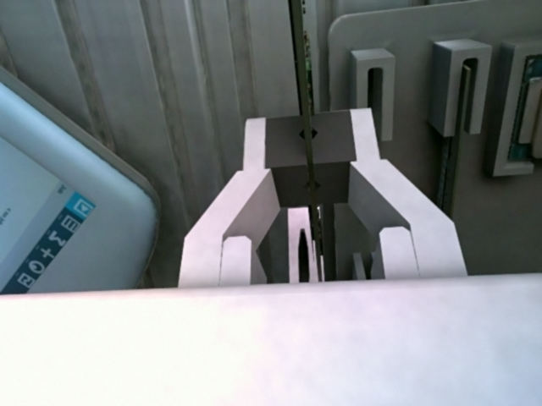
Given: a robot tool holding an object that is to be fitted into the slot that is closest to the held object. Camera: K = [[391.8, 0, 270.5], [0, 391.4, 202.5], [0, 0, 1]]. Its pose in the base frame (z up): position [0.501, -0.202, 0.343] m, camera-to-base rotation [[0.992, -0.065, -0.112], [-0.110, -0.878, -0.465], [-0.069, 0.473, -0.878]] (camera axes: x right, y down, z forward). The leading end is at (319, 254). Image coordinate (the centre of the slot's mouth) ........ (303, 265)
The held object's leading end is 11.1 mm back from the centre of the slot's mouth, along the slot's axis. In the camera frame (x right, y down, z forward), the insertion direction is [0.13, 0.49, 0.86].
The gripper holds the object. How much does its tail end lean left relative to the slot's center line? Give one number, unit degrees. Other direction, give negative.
0
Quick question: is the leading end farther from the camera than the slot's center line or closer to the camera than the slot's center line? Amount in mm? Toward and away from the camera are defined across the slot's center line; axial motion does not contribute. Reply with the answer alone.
0.4 mm closer
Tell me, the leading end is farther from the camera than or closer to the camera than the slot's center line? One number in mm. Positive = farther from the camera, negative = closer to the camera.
-0.4
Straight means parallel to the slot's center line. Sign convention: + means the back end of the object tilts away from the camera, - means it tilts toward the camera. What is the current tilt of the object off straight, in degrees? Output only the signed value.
+5
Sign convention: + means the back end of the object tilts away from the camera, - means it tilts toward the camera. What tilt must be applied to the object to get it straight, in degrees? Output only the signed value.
-5
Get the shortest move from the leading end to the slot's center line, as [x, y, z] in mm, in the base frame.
[-6.7, 0.0, 0.0]
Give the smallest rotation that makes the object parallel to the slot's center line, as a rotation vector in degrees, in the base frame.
[5, 0, 0]
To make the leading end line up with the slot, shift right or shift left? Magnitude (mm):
6.7 mm left
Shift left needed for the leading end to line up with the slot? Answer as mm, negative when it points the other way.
6.7
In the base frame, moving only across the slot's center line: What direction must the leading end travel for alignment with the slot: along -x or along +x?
-x
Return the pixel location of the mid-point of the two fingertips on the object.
(308, 126)
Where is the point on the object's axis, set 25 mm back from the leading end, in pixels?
(316, 221)
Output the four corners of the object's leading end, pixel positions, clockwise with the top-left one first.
(315, 222), (318, 222), (323, 290), (319, 291)
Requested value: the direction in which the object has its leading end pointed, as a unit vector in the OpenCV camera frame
[0.14, 0.57, 0.81]
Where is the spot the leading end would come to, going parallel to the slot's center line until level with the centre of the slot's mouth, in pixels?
(319, 264)
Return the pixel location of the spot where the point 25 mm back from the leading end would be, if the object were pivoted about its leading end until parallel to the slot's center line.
(317, 227)
